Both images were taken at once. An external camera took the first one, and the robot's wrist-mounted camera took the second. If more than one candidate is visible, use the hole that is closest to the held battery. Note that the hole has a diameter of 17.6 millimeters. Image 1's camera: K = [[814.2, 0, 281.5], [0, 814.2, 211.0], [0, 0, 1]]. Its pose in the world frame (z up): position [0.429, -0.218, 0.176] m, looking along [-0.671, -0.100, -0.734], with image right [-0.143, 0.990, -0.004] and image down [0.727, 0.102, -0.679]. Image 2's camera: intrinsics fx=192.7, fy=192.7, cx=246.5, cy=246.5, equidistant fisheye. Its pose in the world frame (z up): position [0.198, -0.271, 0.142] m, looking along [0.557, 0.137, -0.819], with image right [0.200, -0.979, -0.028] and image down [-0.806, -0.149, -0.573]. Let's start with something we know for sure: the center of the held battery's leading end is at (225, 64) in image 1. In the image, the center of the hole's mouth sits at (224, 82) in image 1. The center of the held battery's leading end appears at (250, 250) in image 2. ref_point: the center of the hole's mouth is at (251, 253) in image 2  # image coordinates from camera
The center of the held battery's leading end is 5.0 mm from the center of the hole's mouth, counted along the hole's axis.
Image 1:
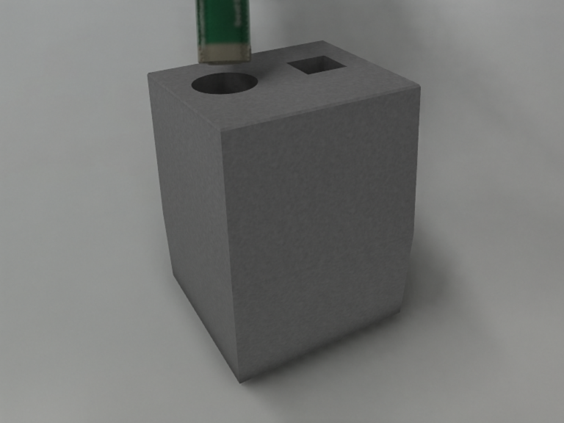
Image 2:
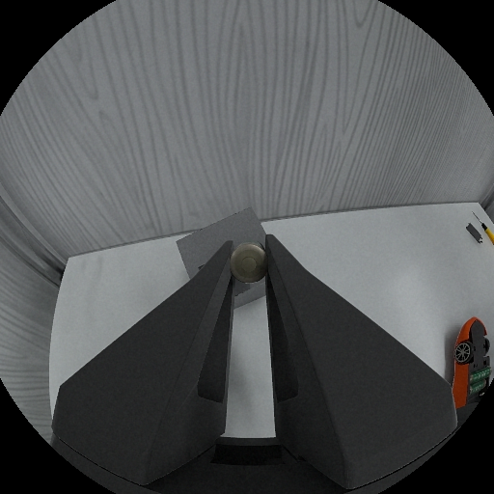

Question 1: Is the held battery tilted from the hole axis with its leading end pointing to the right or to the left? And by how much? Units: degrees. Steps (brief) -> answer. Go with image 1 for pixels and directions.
Leading end at (225, 64)
10 mm back along its center line: (223, 25)
If it were straight, that would be at (222, 26)
The difference has a component of 1.0 px to the right
At about 3.89 px/mm, that's 1.0 / 3.89 = 0.3 mm
Its tail end leans asin(0.3 / 10) = 2° that way, so its leading end points to the left
Final answer: 2 deg left
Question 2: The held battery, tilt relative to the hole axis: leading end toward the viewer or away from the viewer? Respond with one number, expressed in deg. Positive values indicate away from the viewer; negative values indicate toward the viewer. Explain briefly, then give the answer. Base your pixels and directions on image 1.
If it were straight, the held battery would be seen about 73° from end-on
It's seen about 92° from end-on
Its tail end leans 92 - 73 = 19° away from the viewer, so its leading end points toward the viewer
Final answer: -19
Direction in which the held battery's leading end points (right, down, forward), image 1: [0.03, 0.99, 0.14]
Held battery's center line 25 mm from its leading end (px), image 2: (249, 255)
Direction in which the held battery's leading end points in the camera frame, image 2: [0.03, -0.07, 1.00]
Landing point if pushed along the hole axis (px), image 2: (250, 252)
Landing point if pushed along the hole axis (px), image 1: (226, 83)
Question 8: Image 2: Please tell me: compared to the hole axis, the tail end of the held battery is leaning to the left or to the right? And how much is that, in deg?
1 deg left
